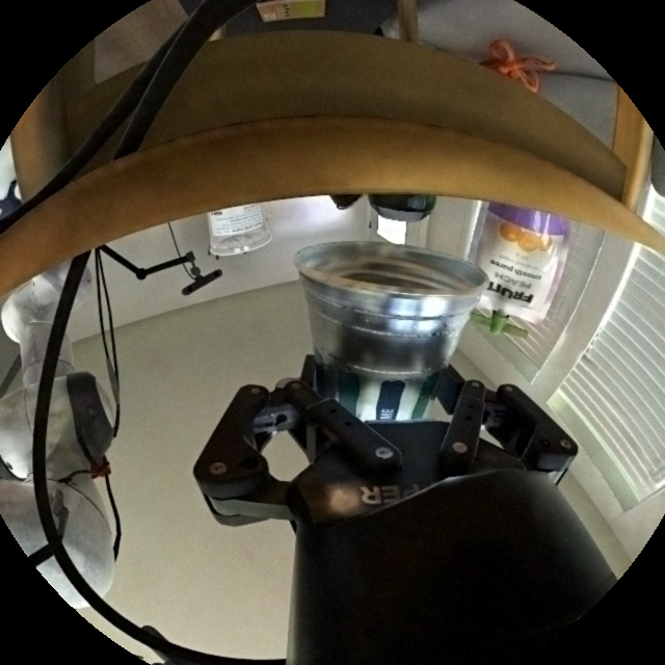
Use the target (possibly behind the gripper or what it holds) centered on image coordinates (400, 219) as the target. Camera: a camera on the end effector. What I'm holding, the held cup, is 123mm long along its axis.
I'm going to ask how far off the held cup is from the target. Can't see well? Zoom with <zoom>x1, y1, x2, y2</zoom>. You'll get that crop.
<zoom>200, 110, 520, 430</zoom>
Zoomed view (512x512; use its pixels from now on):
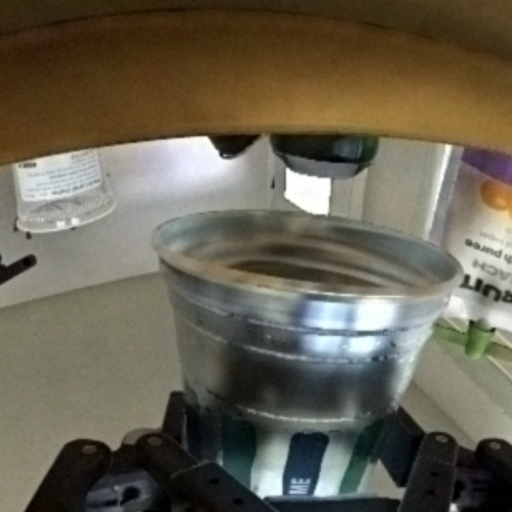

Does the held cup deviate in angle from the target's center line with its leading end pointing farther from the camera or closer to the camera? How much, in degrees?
11° farther

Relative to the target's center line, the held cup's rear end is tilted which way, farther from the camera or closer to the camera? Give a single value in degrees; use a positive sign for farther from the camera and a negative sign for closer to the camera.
-11

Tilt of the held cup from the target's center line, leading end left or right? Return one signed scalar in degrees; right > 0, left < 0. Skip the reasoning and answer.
0
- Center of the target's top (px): x=320, y=174
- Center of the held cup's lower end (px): x=309, y=234
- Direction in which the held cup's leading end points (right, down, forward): [0.03, -0.87, -0.49]
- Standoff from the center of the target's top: 19.3 mm
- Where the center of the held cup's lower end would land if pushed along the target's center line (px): x=314, y=174
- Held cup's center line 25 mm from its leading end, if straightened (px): x=302, y=302
